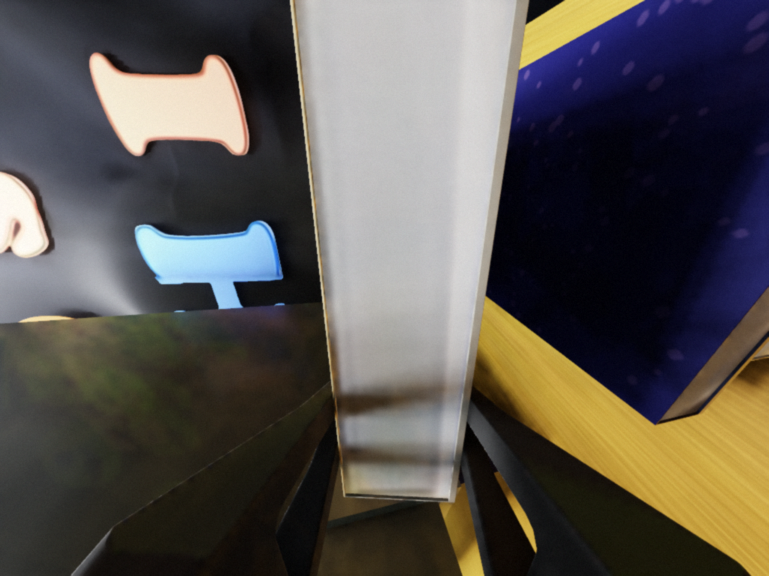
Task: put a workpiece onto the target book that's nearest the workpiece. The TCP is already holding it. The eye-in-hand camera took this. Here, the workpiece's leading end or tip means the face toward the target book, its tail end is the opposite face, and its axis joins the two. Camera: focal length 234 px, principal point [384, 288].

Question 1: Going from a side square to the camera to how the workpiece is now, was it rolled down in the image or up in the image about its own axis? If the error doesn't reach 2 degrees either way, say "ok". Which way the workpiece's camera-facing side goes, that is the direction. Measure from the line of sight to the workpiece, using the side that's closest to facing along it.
Down

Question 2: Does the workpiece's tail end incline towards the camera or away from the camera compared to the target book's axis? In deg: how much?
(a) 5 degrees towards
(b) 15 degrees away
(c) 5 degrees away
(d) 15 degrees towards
b

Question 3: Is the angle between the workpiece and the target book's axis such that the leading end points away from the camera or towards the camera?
Towards
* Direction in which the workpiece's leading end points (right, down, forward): [1.00, 0.01, -0.05]
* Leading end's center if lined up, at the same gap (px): [428, 197]
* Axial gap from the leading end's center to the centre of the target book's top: 69.7 mm
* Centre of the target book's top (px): [507, 199]

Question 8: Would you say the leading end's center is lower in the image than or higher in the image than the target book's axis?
Lower

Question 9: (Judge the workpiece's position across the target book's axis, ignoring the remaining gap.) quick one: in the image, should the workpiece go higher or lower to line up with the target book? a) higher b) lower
a

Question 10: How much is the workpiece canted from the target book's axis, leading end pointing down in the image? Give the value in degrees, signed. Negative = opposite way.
0

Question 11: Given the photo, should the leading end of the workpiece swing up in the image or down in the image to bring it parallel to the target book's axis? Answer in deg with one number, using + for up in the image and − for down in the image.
0

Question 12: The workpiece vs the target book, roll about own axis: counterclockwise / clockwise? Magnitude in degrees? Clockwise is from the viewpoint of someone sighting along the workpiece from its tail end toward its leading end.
Counterclockwise, 6 degrees
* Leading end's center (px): [426, 240]
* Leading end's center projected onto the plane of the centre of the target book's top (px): [501, 239]
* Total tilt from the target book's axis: 15 degrees
